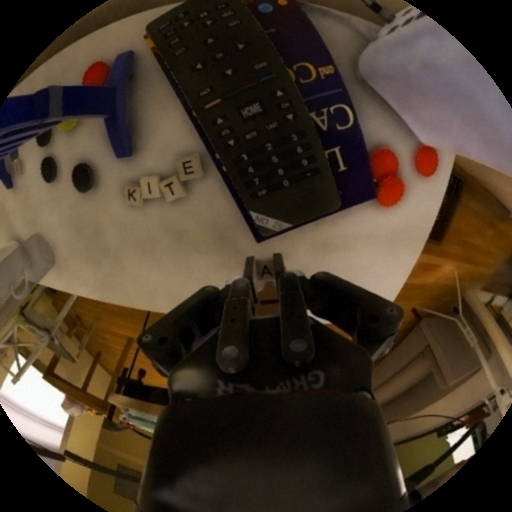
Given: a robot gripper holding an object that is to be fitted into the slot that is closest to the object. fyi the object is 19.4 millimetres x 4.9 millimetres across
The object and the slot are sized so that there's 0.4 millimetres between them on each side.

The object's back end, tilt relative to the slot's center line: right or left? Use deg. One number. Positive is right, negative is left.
-1

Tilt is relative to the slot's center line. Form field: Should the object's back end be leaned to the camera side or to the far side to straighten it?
The back end should be leaned 7° to the camera side.

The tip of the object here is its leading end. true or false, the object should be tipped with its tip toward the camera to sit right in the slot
false

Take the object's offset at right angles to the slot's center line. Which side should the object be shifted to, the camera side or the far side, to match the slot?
The far side, 4.4 mm.

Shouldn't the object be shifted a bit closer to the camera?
No

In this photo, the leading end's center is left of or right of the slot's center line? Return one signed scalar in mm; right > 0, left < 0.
+0.2

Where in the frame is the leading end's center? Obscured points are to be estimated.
[267, 279]

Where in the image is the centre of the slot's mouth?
[270, 301]

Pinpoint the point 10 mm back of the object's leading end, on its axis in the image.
[265, 269]

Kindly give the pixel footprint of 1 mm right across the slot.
1.0

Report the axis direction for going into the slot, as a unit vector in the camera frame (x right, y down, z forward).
[0.14, 0.82, 0.56]

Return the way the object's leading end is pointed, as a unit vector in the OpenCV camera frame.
[0.15, 0.88, 0.45]

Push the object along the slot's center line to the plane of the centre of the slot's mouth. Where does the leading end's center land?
[270, 305]
